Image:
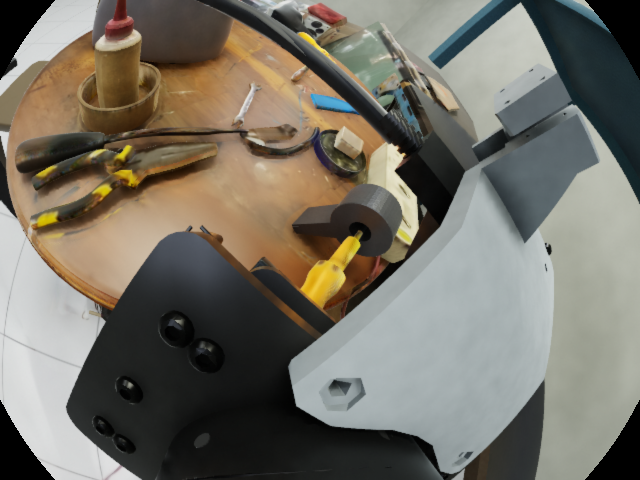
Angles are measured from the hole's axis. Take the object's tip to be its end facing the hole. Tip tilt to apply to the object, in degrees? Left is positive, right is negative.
+3°

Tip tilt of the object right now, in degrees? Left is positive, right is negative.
-3°

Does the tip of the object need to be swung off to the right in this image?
No.

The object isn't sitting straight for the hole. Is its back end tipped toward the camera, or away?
Away
